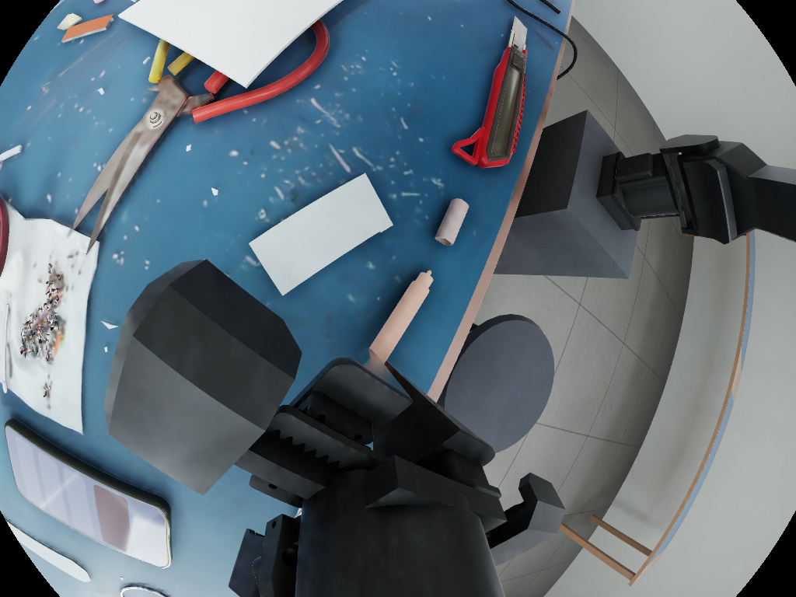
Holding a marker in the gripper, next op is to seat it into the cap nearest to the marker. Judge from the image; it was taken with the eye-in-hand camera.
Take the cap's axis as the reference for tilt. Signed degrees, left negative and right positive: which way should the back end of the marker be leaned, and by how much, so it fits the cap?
+7°

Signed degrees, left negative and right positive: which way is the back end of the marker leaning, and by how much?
-7°

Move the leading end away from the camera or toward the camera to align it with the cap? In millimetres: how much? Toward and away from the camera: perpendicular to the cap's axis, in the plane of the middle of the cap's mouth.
Toward, 2.1 mm

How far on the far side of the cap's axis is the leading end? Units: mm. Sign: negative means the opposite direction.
2.1

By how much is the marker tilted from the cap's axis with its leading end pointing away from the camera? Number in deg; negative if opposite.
13

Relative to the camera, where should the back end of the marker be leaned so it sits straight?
Away from the camera

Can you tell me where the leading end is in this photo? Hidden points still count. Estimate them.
(430,270)

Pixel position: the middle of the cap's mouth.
(443,241)

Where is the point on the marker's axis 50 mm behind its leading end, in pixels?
(387,339)

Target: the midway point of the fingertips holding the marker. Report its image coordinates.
(375,360)

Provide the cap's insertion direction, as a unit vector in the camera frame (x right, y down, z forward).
[0.42, -0.91, 0.08]

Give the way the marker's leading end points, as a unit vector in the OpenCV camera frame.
[0.52, -0.80, 0.30]

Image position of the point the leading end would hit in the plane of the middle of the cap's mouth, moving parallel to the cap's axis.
(443,242)

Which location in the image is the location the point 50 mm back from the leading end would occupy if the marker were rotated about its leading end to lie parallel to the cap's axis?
(396,345)

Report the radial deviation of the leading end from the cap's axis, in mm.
2.1 mm
